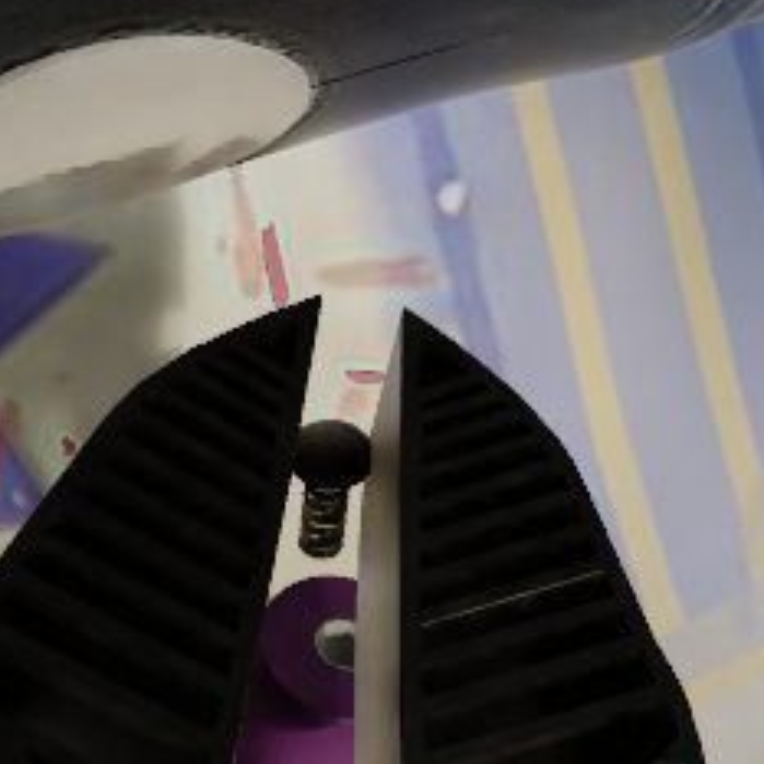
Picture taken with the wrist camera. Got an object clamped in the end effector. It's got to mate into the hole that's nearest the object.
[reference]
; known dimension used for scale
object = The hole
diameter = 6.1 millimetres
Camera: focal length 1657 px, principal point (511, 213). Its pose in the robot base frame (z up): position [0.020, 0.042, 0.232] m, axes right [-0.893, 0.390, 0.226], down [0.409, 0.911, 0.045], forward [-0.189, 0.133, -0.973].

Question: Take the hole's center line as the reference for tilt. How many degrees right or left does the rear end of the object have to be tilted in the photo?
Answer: 11° right.
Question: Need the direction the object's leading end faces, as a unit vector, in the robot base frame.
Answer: [0.35, 0.76, -0.55]
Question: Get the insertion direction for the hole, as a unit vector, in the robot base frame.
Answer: [0.51, 0.64, -0.58]
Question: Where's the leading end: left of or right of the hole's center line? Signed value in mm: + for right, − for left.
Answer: -6.1
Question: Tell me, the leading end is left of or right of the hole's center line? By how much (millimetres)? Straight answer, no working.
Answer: left, 6.1 mm
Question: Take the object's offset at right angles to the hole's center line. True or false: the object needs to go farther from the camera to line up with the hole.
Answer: True
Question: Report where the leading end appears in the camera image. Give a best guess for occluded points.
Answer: (319, 556)
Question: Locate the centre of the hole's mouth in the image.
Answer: (345, 644)
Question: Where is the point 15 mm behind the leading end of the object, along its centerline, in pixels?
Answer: (331, 447)
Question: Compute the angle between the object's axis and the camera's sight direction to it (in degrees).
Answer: 43 degrees
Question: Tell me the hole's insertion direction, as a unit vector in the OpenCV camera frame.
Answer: [-0.33, 0.77, 0.55]
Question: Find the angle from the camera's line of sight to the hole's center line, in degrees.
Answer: 41 degrees
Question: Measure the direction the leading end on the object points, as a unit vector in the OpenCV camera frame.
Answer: [-0.14, 0.81, 0.57]
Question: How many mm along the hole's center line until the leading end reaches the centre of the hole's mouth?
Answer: 15.8 mm
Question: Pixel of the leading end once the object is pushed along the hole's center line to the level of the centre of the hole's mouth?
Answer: (278, 653)
